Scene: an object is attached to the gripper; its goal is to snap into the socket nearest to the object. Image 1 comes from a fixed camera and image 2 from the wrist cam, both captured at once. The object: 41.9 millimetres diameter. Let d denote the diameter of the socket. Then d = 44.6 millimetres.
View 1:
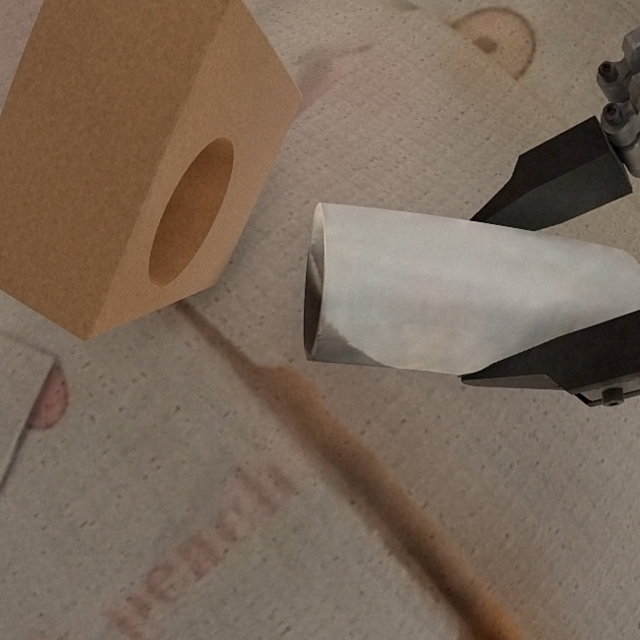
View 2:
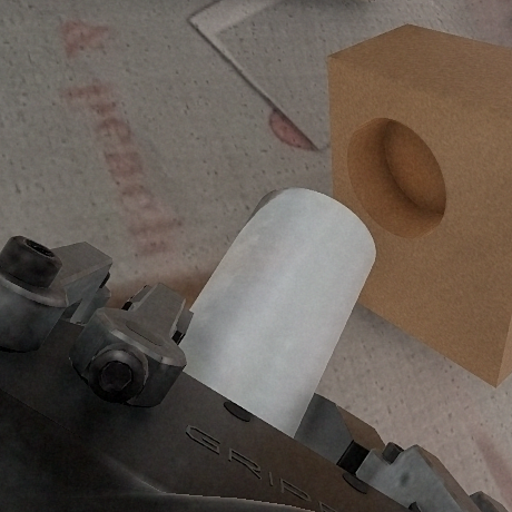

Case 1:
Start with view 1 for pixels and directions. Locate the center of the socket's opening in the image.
(194, 213)
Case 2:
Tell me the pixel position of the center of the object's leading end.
(313, 281)
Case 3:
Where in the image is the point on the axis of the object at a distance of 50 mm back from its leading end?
(483, 299)
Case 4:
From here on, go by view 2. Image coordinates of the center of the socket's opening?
(393, 180)
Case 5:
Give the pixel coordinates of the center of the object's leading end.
(314, 236)
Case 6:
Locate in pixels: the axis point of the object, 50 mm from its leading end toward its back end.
(245, 362)
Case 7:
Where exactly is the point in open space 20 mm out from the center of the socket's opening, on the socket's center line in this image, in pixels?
(353, 204)
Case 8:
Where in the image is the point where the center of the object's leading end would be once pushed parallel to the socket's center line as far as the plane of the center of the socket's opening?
(388, 191)
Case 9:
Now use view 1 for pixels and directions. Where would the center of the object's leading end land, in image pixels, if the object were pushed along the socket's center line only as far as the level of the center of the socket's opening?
(197, 221)
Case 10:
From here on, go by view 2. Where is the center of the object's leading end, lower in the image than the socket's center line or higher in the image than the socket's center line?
lower
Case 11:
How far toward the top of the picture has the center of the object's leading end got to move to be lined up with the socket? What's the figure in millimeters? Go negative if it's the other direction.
2
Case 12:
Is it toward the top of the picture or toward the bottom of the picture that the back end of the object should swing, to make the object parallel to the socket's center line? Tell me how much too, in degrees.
up, 23.8°
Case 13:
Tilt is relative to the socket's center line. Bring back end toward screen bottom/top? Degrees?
Toward screen top, 23.8°
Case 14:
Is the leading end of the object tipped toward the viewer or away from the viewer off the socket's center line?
away
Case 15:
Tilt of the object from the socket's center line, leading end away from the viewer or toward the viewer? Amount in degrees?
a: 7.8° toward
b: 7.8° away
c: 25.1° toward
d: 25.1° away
b
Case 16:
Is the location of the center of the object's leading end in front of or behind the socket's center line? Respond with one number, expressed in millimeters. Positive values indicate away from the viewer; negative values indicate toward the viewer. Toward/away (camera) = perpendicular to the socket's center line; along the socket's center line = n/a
5
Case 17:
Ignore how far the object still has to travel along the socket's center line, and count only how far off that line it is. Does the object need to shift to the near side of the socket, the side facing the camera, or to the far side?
near
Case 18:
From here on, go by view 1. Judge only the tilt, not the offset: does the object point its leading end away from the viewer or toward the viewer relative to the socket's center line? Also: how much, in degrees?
toward, 9.7°
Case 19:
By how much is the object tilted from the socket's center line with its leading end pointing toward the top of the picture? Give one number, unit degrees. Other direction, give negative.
-23.2
